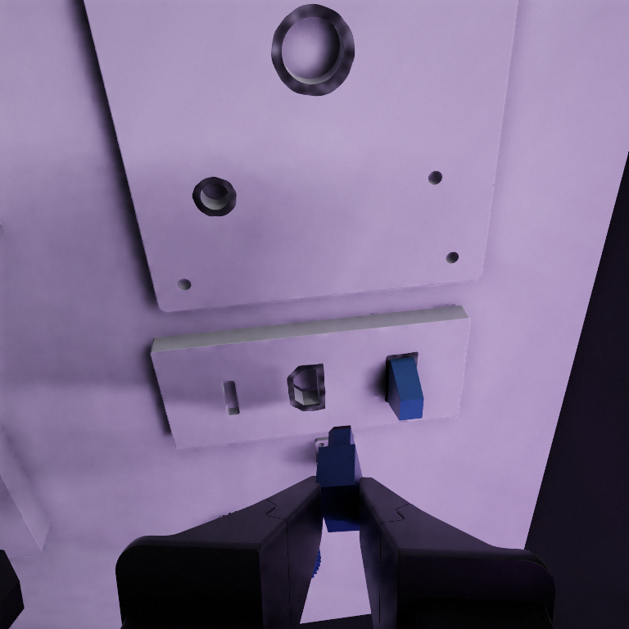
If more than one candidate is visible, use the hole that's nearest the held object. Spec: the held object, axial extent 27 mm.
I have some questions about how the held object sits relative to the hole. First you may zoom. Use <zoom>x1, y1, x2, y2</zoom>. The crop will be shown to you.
<zoom>170, 330, 420, 580</zoom>
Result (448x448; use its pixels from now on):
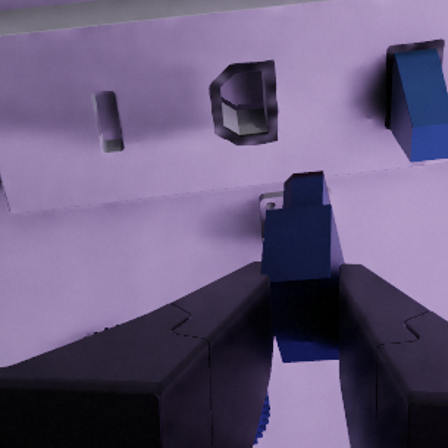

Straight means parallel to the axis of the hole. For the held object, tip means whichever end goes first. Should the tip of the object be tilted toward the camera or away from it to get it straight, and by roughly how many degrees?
Toward the camera, 2°

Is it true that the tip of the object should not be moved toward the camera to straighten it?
No
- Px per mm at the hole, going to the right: 4.7
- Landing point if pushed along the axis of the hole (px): [288, 99]
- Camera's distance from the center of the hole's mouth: 22.0 cm
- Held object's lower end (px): [310, 204]
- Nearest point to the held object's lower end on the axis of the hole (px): [260, 211]
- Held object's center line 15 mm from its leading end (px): [307, 266]
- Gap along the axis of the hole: 30 mm
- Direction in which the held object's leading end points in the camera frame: [0.07, -0.55, 0.83]

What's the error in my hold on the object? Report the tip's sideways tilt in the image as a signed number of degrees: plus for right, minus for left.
10°
